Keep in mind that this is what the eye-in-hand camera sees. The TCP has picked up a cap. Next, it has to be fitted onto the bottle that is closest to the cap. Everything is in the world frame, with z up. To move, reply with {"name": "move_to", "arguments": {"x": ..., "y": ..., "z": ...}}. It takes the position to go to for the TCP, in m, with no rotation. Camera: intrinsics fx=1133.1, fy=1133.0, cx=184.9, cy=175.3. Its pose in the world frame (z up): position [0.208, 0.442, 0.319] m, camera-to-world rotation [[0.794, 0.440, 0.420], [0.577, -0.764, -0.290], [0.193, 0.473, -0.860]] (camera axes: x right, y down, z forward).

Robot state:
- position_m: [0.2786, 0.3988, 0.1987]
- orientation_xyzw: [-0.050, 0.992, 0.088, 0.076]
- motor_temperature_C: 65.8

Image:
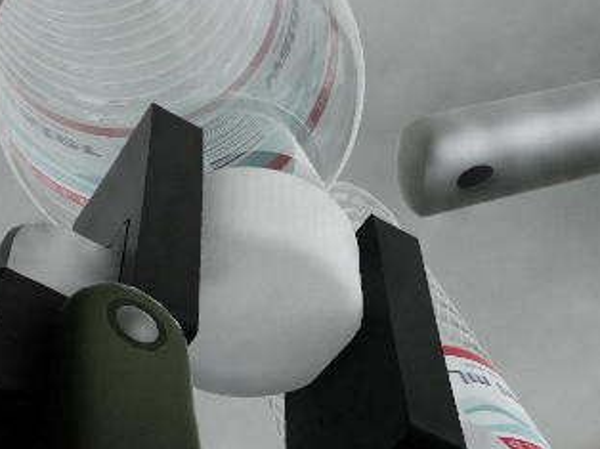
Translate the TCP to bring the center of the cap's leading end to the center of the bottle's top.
{"name": "move_to", "arguments": {"x": 0.2829, "y": 0.3981, "z": 0.1764}}

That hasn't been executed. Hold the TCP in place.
{"name": "move_to", "arguments": {"x": 0.2786, "y": 0.3988, "z": 0.1987}}
